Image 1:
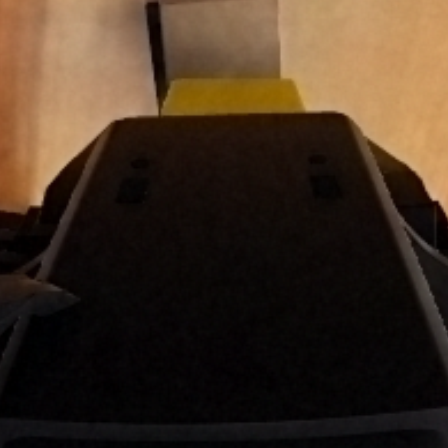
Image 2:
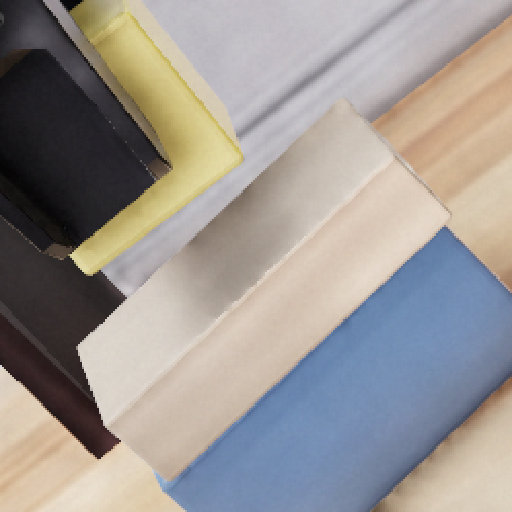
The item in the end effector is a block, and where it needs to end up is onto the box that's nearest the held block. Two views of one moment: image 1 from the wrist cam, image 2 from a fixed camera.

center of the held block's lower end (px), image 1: (233, 140)
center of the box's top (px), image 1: (226, 116)
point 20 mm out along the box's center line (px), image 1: (237, 149)
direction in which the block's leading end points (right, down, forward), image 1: [-0.03, -0.31, 0.95]
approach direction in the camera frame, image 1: [-0.15, -0.40, 0.90]
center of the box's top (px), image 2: (226, 254)
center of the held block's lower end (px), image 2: (162, 193)
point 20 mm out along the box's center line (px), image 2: (139, 170)
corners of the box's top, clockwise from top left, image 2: (74, 346), (341, 93), (393, 152), (102, 427)
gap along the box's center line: 14.8 mm
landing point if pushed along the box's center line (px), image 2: (225, 254)
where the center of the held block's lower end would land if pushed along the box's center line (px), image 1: (226, 116)
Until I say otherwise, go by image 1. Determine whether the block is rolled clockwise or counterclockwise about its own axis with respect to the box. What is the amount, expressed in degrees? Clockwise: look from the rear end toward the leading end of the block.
3.5° clockwise
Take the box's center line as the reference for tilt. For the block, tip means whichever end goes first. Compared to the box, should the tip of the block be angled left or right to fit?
Left.
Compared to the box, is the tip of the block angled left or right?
Right.
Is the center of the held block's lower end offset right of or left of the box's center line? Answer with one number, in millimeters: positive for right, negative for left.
-0.2
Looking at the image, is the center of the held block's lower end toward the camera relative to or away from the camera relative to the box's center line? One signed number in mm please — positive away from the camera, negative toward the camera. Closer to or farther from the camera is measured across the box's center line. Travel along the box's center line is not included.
0.1
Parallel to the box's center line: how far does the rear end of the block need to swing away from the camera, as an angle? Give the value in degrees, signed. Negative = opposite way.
7.4
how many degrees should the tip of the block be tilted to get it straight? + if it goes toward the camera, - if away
+7.4°
